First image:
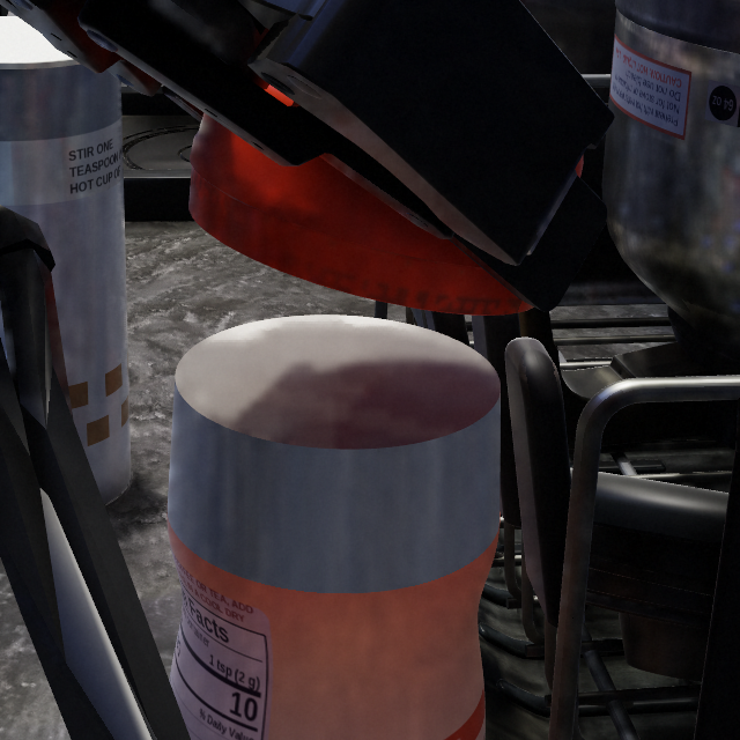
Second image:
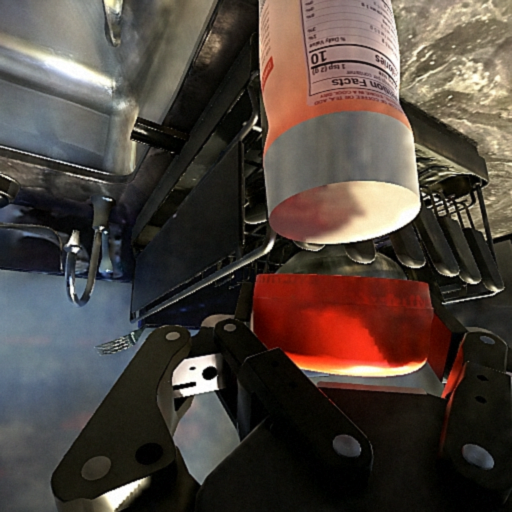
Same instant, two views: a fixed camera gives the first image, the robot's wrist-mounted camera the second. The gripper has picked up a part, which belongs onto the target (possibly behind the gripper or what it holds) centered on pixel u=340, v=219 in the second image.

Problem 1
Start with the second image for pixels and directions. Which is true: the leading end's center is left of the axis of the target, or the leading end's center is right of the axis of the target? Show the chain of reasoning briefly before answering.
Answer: Leading end at (337, 279), target at (340, 219)
Gap along the axis ≈ 27.6 mm
Pushed straight on, it lands at (332, 222)
Its miss has a component of 8.7 px left
Scale that way ≈ 2.22 px/mm
Offset = 8.7 / 2.22 = 3.9 mm
So: left
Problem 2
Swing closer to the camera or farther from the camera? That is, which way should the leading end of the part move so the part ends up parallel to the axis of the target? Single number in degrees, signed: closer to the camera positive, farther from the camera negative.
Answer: -11
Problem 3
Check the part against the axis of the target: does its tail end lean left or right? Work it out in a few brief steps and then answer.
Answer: Leading end at (337, 279)
30 mm back along its center line: (335, 348)
If it were straight, that would be at (343, 349)
The difference has a component of 8.6 px left
At about 2.41 px/mm, that's 8.6 / 2.41 = 3.6 mm
Its tail end leans asin(3.6 / 30) = 7° that way, so its leading end points right
So: left
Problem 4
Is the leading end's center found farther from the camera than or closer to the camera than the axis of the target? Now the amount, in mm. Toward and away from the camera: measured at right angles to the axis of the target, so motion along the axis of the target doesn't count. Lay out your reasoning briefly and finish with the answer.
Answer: The second image: leading end at (337, 279), target at (340, 219)
The first image: leading end at (367, 248), target at (338, 375)
Let g be the gap along the axis, d the offset away from the second image's camera, and s the offset to the right in the second image
s ≈ -3.9 mm
In the second image it looks 26.3 mm out along the axis: 0.91 g + 0.4 d + 0.01 s = 26.3
In the first image it looks 4.7 mm across the axis (right is positive): 0.59 d - 0.81 s = 4.7
Solving: g = 27.8 mm, d = 2.6 mm
So: 2.6 mm farther
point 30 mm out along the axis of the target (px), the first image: (343, 235)
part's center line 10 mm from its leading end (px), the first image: (379, 200)
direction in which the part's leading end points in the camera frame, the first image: [-0.25, 0.92, 0.31]
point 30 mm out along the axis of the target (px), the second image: (347, 282)
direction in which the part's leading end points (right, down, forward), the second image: [0.06, -0.99, 0.10]
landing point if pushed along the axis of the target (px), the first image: (361, 376)
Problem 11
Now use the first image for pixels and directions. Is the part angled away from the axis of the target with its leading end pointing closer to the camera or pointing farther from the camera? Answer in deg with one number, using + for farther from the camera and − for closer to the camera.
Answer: -5
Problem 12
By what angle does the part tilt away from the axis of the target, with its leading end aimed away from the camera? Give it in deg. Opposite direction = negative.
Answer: -5
